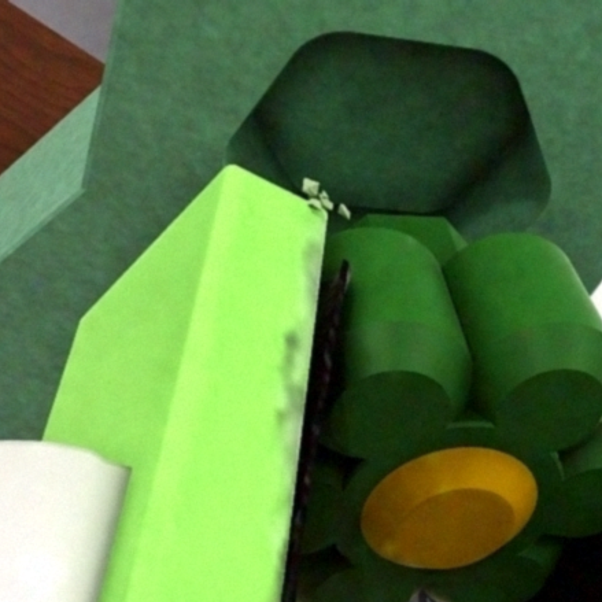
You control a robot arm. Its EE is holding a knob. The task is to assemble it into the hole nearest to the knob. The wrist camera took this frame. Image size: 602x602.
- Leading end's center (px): [394, 291]
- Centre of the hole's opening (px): [392, 181]
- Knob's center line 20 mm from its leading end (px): [425, 412]
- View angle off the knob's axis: 36°
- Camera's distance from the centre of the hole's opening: 11.0 cm
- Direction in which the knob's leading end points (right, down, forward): [-0.21, -0.61, 0.77]
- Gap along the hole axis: 21 mm
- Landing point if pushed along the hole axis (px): [390, 184]
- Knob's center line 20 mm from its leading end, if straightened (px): [400, 432]
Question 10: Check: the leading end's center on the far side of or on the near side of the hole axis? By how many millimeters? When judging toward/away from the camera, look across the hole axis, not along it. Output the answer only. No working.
0 mm
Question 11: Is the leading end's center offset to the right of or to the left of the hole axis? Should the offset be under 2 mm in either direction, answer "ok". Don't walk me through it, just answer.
ok
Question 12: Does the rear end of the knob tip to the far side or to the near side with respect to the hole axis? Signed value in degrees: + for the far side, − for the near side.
-7
